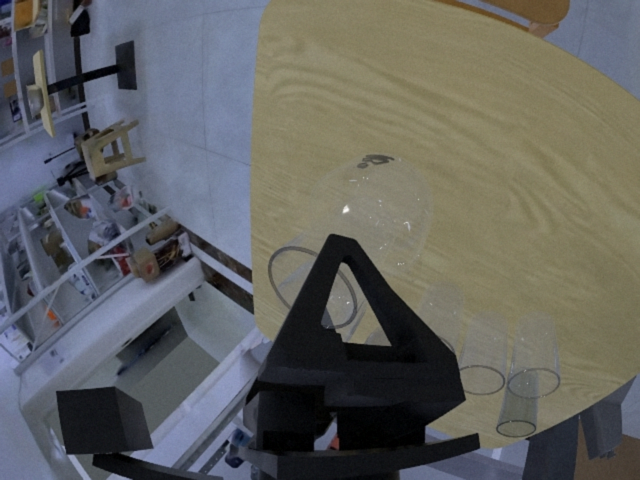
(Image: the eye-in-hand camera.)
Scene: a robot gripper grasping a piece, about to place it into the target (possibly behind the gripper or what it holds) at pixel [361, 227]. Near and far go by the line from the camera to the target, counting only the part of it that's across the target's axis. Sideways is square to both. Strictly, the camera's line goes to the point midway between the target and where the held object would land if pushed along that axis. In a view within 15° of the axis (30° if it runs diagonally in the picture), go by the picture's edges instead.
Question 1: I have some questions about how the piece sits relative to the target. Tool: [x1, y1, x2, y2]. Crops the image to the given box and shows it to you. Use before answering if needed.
[280, 110, 490, 320]
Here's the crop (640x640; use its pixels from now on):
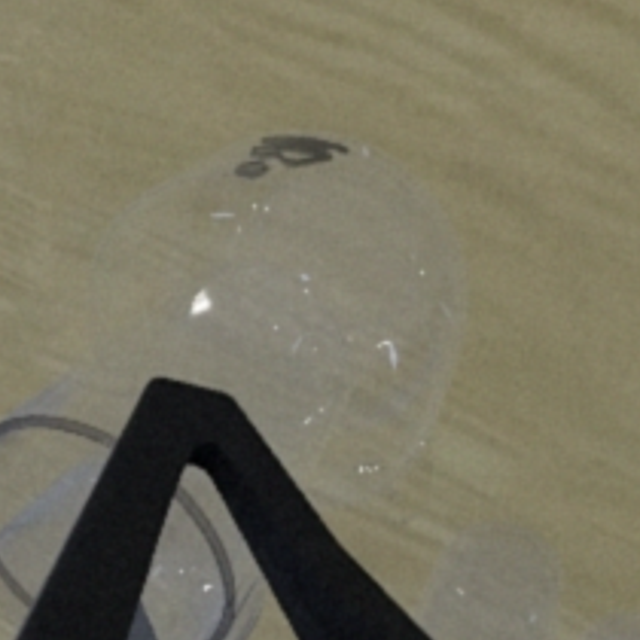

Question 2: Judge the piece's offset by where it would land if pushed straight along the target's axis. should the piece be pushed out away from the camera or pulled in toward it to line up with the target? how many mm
pushed out away from the camera, 6.9 mm

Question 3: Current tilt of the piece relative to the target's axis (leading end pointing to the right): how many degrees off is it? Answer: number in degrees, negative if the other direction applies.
0

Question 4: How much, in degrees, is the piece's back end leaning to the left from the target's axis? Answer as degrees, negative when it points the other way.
0

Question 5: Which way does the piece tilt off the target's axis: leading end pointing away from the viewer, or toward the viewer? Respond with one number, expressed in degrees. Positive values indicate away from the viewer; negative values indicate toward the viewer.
1

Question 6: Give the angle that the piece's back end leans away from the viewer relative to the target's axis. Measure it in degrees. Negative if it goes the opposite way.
-1

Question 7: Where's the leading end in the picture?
(261, 347)

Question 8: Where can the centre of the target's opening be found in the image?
(249, 358)

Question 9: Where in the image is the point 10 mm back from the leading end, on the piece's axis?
(245, 367)

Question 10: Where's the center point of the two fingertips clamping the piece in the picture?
(135, 489)

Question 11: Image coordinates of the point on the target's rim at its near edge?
(357, 228)

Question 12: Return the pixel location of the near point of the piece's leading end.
(317, 280)

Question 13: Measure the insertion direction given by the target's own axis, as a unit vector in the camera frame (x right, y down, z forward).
[0.51, -0.50, 0.70]

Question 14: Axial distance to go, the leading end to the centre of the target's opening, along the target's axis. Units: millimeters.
2.5 mm

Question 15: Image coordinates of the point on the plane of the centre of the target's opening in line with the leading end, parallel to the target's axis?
(265, 342)
